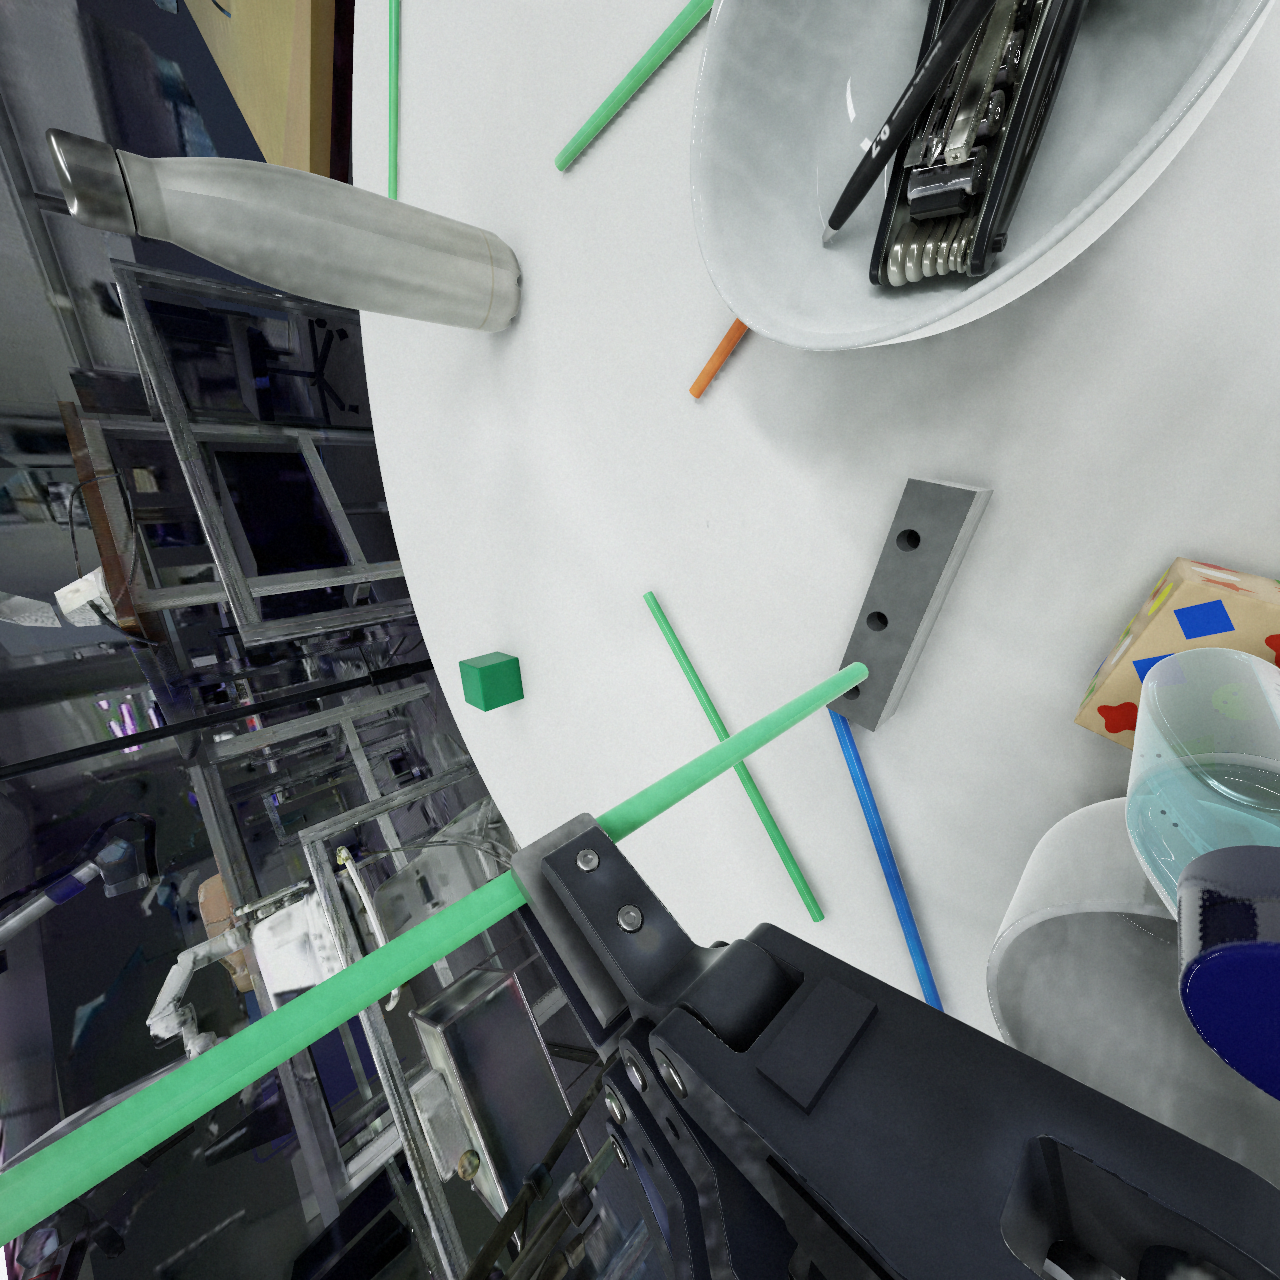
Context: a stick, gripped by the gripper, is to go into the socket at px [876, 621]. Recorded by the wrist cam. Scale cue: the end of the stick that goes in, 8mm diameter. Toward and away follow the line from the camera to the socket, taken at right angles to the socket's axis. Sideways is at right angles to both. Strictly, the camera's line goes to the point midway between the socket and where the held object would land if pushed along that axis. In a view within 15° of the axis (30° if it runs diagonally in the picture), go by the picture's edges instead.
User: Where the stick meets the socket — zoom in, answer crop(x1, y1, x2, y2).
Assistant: crop(820, 580, 970, 730)
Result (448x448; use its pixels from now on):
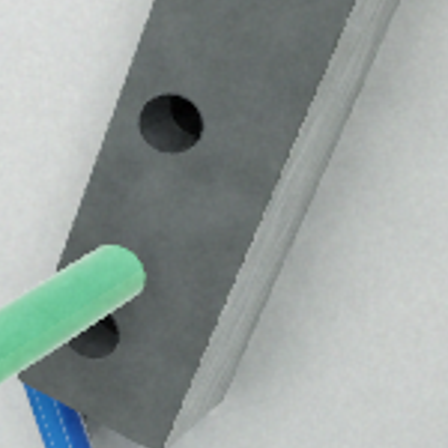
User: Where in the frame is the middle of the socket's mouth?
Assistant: [170, 124]
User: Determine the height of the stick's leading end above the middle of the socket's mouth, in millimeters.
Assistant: 33.9 mm
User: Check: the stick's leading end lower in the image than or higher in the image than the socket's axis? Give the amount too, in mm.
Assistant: Lower, 14.6 mm
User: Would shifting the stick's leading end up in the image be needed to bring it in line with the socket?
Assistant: Yes
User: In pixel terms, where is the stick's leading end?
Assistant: [116, 272]
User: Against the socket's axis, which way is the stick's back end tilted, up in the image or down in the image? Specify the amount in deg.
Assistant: 0°
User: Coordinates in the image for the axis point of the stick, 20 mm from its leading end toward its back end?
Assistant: [39, 320]
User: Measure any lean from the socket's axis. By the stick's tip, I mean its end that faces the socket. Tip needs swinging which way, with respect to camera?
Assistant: Away from the camera.
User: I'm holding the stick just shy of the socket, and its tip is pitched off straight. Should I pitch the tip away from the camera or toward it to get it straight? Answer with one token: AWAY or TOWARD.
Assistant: AWAY
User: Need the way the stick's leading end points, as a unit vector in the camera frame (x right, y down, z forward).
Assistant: [0.76, -0.28, 0.58]
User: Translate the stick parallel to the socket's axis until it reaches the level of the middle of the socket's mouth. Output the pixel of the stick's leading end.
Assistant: [208, 213]
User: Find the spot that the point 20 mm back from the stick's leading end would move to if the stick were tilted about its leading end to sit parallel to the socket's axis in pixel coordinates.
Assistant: [51, 313]
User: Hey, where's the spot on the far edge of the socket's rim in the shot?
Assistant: [144, 139]
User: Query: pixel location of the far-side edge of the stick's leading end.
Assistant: [93, 284]
